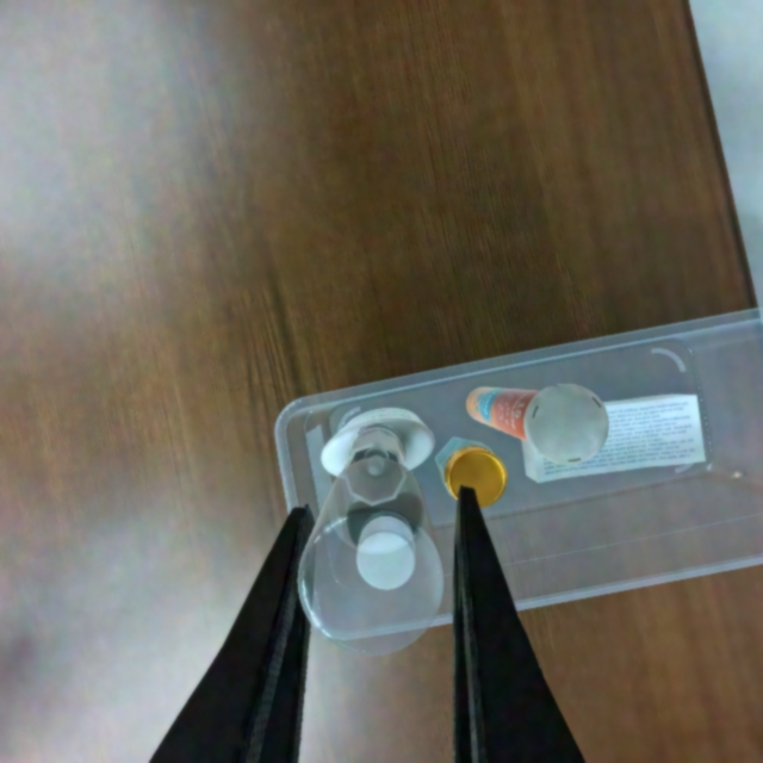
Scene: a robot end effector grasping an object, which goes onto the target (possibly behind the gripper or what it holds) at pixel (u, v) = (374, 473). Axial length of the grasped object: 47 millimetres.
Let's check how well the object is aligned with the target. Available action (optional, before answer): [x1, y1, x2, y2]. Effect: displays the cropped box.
[240, 390, 490, 640]
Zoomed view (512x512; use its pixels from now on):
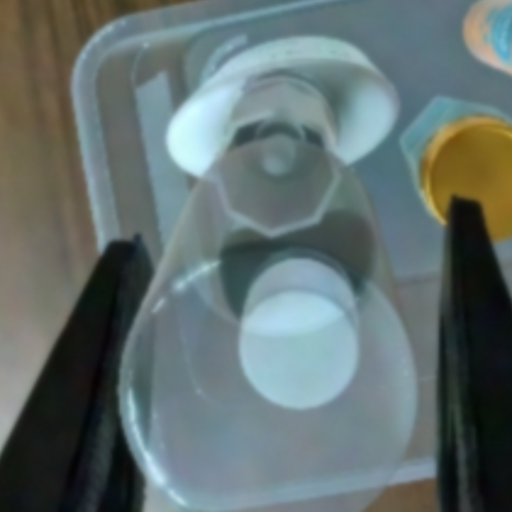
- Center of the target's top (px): (275, 171)
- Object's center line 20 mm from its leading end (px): (276, 287)
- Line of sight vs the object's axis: 19 degrees
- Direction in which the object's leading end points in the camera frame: [0.01, 0.00, 1.00]
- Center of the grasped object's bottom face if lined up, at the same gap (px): (269, 218)

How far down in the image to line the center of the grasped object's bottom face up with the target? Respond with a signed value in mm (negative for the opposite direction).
-2.9

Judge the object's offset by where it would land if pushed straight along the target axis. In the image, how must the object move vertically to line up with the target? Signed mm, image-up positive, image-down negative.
+2.9 mm
